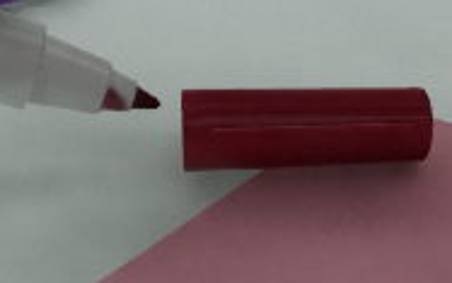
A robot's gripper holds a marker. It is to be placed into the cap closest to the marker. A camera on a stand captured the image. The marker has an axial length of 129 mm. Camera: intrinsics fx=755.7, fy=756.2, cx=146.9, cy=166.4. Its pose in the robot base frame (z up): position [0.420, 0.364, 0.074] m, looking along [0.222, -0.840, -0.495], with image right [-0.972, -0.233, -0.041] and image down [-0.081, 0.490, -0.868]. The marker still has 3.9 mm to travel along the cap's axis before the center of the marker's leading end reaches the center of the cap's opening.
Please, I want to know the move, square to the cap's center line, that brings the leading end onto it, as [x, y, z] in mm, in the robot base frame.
[-1.0, 4.9, -3.0]

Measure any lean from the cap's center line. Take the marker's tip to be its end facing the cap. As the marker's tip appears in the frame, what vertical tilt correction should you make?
Tip tilted up

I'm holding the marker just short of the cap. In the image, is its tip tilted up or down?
Down

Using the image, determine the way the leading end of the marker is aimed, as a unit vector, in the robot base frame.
[-0.87, -0.32, -0.39]

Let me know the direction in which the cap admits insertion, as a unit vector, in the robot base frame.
[-0.98, -0.20, 0.01]

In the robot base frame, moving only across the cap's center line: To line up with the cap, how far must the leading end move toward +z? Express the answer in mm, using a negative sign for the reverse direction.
-3

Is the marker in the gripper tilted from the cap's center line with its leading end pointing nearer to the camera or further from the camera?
further

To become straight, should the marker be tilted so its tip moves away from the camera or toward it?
It should be tilted so its tip moves toward the camera.

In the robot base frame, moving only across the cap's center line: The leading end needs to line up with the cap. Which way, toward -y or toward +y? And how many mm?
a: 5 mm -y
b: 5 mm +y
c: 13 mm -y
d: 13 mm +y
b
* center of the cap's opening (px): (182, 131)
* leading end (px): (161, 105)
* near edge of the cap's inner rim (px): (182, 131)
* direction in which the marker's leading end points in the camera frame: [0.93, 0.25, 0.27]
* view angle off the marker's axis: 75°
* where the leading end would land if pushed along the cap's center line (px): (182, 104)
